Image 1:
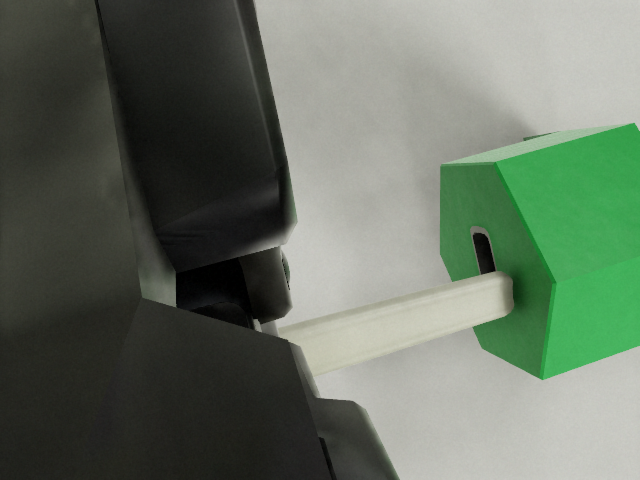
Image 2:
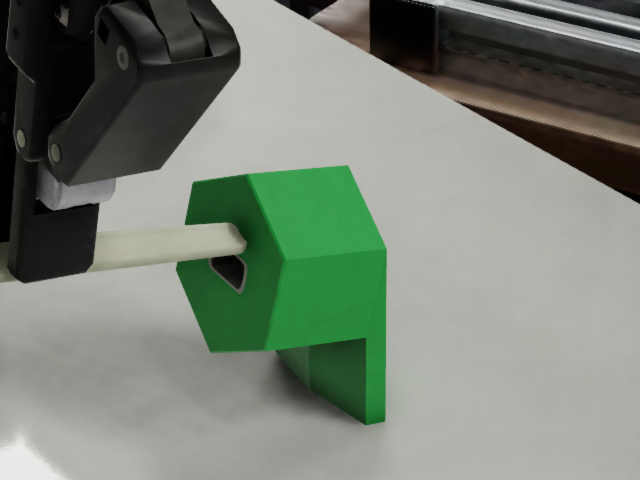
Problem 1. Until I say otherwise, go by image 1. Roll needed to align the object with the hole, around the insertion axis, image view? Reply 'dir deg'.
ccw 16
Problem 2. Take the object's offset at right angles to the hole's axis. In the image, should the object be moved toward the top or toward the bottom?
Top
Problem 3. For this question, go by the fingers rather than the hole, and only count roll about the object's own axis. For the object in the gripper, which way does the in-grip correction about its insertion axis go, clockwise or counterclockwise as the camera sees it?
counterclockwise
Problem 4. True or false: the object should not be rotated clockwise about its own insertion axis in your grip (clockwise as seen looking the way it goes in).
True
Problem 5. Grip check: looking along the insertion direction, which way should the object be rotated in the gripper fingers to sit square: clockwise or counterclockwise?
Counterclockwise
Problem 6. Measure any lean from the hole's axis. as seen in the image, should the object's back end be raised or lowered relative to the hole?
it should be lowered.
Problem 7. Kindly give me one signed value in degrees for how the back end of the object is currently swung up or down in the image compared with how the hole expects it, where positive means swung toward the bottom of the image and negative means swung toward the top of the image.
-2°
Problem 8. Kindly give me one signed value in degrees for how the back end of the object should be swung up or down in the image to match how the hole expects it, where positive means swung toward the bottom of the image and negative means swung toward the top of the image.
+2°
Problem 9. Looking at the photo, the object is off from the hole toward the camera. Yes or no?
Yes
